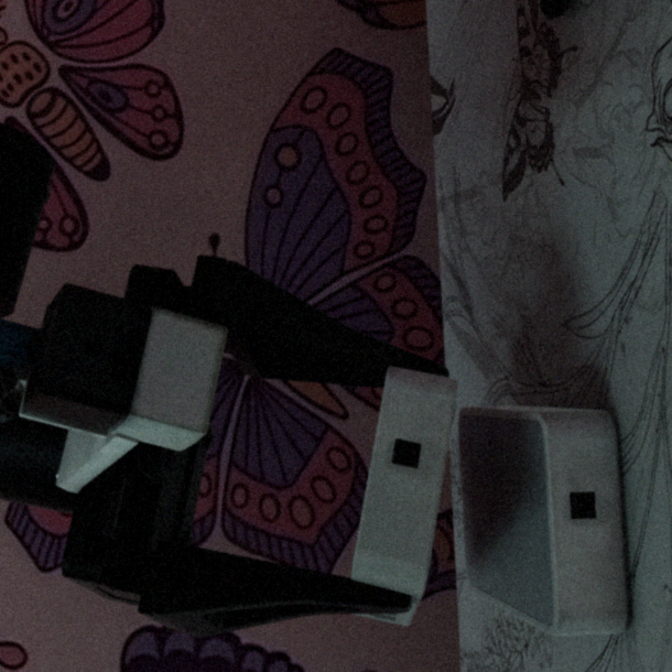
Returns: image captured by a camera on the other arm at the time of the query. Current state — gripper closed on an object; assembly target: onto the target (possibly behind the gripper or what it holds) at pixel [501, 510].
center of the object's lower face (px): [434, 511]
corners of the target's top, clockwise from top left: [456, 405], [545, 411], [558, 642], [465, 590]
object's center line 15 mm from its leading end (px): [388, 501]
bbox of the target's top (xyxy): [456, 405, 558, 642]
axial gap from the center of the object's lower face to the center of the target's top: 23.5 mm
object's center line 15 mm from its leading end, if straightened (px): [389, 512]
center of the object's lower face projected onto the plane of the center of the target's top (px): [505, 509]
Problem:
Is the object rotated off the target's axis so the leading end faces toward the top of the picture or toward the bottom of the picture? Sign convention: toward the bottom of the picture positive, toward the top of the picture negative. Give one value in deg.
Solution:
14
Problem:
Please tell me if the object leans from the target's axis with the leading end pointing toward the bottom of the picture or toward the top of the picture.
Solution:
down
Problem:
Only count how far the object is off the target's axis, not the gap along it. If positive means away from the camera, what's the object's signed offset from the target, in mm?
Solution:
-4.2 mm
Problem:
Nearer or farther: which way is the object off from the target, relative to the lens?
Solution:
Nearer
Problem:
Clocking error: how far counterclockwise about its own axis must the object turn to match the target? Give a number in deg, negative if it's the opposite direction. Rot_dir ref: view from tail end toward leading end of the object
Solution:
-15
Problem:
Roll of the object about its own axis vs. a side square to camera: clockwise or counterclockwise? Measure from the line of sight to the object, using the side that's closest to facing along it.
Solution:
counterclockwise
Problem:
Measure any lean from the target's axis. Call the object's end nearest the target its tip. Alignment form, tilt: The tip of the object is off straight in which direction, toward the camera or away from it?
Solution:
The tip is off straight by 12° toward the camera.
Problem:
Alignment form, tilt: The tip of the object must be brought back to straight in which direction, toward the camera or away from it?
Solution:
The tip must be brought back 12° away from the camera.
